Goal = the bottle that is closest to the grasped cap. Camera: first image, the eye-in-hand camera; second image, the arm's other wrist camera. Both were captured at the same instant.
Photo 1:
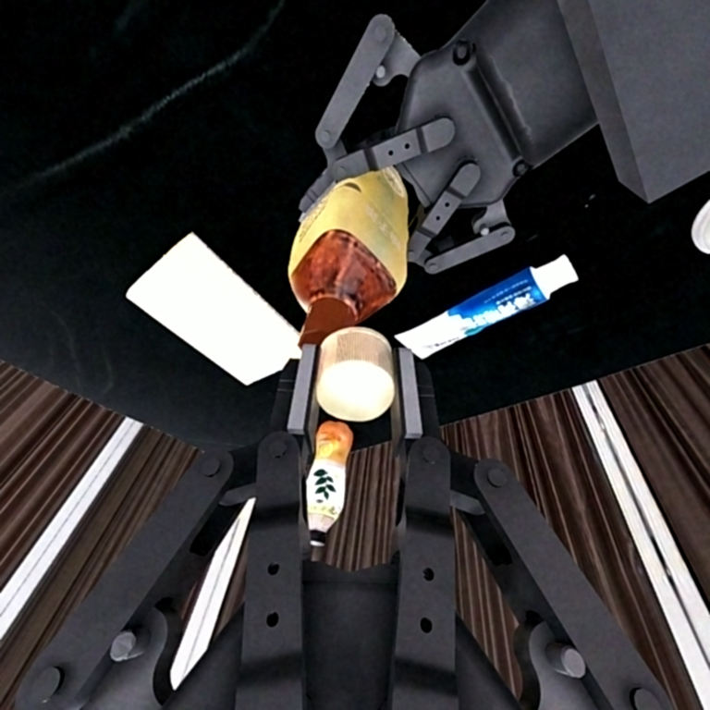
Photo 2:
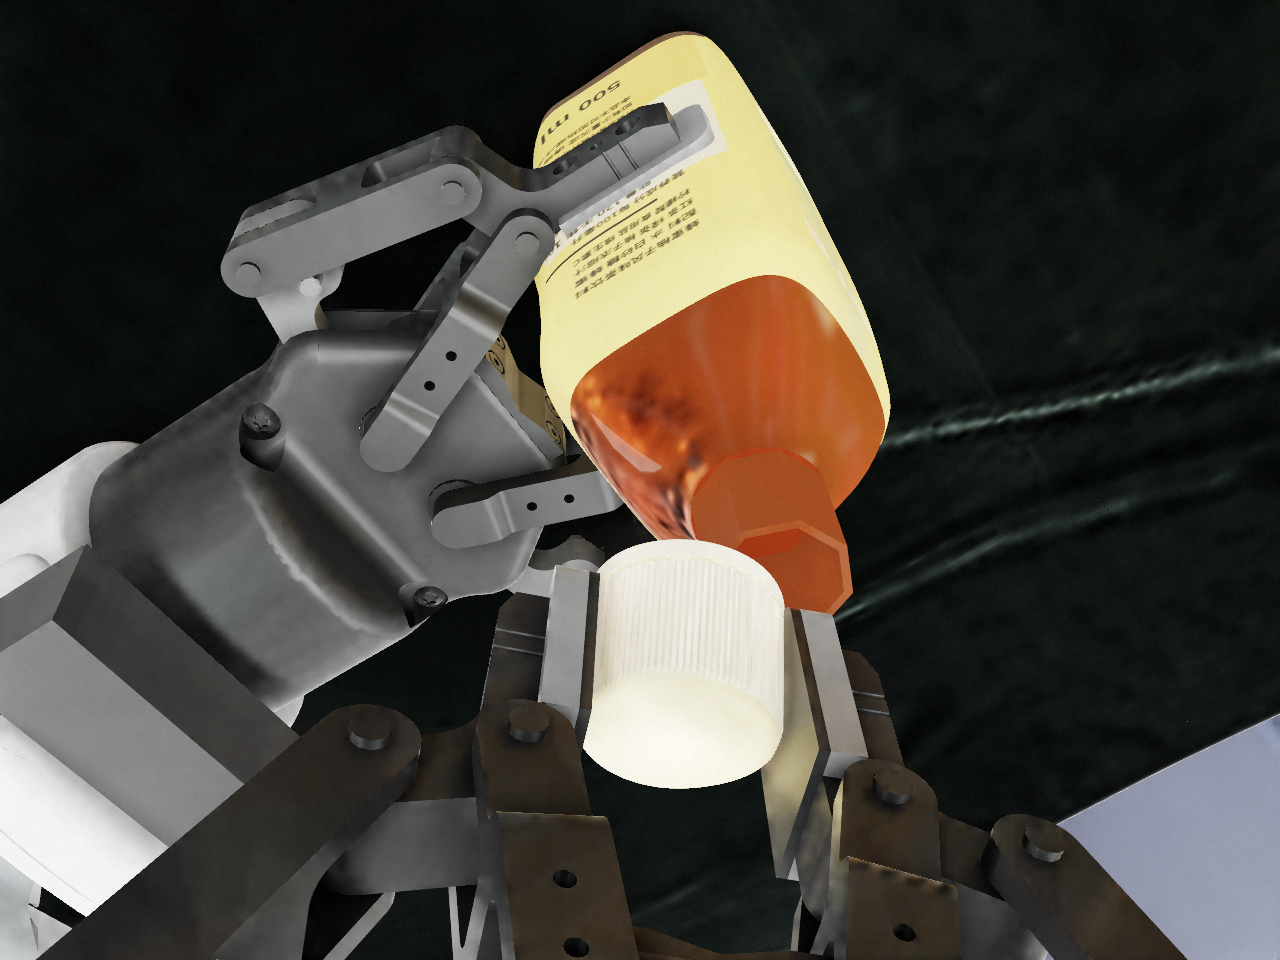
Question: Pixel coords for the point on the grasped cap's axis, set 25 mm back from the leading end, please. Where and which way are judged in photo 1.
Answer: (354, 393)

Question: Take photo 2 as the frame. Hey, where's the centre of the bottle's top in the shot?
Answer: (780, 584)

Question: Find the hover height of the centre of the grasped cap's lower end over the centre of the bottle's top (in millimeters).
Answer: 4.7 mm

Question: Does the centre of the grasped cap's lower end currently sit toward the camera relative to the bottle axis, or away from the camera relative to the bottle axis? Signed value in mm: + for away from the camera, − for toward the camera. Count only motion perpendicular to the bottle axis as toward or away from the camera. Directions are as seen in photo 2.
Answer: -4.5

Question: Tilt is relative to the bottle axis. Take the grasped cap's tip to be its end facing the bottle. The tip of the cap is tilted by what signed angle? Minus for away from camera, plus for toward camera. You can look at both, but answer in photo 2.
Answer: +11°

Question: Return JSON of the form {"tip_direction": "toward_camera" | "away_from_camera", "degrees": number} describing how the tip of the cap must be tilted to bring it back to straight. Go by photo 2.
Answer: {"tip_direction": "away_from_camera", "degrees": 11}

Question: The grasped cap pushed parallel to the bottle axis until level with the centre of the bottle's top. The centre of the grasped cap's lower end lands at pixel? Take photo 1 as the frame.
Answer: (357, 348)

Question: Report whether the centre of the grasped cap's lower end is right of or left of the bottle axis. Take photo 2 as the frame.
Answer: left

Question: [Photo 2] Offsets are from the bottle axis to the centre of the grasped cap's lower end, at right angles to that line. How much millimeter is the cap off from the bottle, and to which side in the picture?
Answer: 15.0 mm to the left

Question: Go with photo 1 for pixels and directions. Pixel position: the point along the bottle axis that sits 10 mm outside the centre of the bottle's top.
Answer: (318, 364)

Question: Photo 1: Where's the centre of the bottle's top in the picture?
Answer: (323, 347)

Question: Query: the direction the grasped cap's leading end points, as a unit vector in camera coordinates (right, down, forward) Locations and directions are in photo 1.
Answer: [0.02, -0.55, 0.84]

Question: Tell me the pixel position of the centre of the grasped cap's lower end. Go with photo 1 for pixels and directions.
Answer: (355, 355)

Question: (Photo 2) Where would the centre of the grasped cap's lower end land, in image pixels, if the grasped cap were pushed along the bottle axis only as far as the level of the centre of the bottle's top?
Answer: (682, 583)

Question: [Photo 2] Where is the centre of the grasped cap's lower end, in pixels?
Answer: (686, 601)

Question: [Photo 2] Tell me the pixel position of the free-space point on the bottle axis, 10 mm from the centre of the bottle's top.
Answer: (791, 623)

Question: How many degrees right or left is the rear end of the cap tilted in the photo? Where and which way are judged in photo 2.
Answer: 11° left.

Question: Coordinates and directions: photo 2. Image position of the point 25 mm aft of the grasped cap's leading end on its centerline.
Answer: (678, 735)

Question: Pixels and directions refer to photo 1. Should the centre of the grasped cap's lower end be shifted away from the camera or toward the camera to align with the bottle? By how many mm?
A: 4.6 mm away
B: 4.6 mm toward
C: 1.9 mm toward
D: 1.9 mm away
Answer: A

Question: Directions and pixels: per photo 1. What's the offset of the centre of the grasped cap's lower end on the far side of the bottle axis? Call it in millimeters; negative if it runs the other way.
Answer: -4.6
